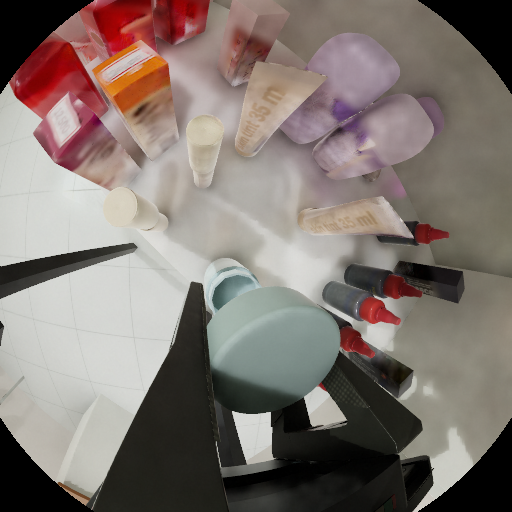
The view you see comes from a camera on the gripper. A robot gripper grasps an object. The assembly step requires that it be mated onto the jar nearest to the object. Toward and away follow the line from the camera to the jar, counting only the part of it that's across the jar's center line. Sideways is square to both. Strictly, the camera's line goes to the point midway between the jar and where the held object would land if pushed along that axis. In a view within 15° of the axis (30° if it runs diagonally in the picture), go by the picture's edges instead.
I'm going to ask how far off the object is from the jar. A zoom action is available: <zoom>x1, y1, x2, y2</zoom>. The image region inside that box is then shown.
<zoom>160, 210, 360, 410</zoom>
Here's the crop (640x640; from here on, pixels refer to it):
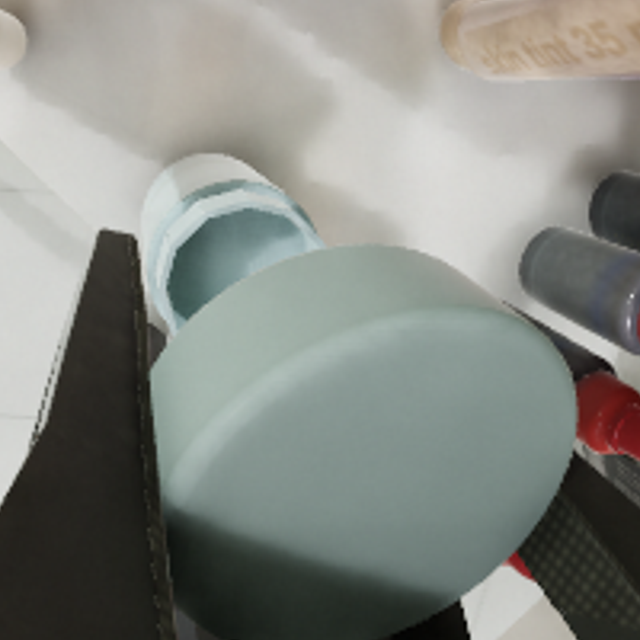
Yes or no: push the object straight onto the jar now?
No. Tilt the object's back end 9° closer to the camera, pivoting on its leading end. Shift the object 7.5 mm farther from the camera. Then push it straight on.
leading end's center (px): (328, 420)
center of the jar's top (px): (247, 288)
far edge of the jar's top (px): (288, 356)
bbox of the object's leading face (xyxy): [128, 238, 495, 555]
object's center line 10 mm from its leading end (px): (367, 479)
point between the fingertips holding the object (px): (266, 286)
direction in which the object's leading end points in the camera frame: [-0.34, -0.24, 0.91]
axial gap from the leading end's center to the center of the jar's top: 67.1 mm
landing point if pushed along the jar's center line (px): (230, 257)
